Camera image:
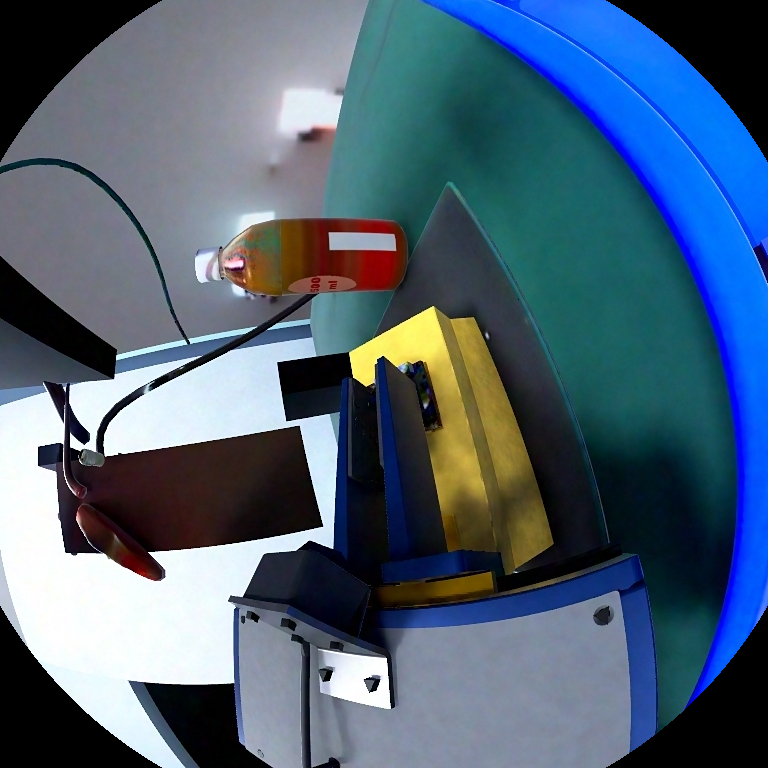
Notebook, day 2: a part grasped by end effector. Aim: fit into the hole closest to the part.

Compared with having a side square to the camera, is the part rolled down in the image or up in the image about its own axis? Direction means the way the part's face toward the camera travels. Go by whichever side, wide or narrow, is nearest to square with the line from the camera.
Up

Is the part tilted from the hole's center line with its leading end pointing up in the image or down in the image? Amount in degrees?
Down, 1°

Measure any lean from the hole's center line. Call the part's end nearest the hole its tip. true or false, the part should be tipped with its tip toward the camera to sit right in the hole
true

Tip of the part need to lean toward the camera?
Yes
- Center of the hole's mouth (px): [405, 405]
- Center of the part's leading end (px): [403, 405]
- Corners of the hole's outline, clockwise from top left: [373, 385], [425, 360], [443, 428], [385, 447]
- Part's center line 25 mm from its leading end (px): [377, 399]
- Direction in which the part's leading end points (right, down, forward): [0.55, 0.17, 0.82]
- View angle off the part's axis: 31°
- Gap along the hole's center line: 0.2 cm
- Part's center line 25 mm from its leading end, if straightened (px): [375, 400]
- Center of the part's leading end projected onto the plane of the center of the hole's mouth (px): [404, 405]
